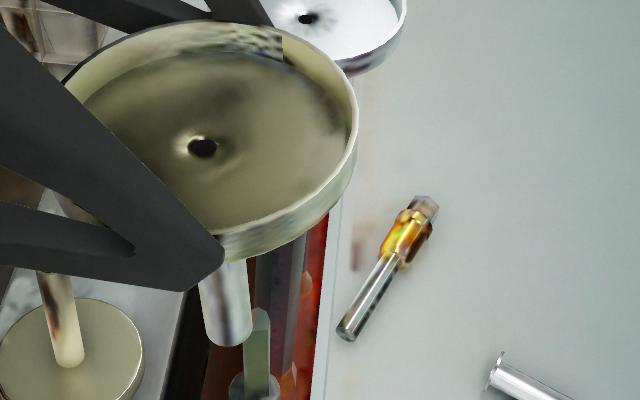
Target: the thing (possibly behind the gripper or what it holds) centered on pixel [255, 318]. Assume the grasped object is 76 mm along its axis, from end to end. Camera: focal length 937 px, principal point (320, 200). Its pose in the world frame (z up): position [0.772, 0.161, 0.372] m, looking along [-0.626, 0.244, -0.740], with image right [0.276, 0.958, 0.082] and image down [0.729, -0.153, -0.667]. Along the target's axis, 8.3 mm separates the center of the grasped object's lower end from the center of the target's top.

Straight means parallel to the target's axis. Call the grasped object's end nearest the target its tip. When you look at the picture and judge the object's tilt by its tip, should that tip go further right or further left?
The tip should go further left.
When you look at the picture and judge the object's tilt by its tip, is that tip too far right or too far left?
The tip is too far right.
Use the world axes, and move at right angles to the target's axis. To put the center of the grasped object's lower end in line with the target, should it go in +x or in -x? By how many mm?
-x, 6.5 mm
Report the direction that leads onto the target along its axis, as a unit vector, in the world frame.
[0.00, 0.00, -1.00]
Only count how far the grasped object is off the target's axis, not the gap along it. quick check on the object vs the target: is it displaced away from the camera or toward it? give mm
toward the camera, 8.6 mm
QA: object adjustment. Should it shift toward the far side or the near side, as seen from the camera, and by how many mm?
Far side, 8.6 mm
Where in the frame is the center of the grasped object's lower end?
(229, 327)
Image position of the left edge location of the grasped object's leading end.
(205, 327)
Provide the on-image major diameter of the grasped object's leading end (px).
47 px
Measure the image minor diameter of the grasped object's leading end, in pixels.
38 px
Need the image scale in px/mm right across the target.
3.6
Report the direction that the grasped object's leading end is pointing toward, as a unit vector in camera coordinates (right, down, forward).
[0.01, 0.67, 0.74]
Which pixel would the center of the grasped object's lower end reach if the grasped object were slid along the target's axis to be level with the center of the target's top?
(228, 344)
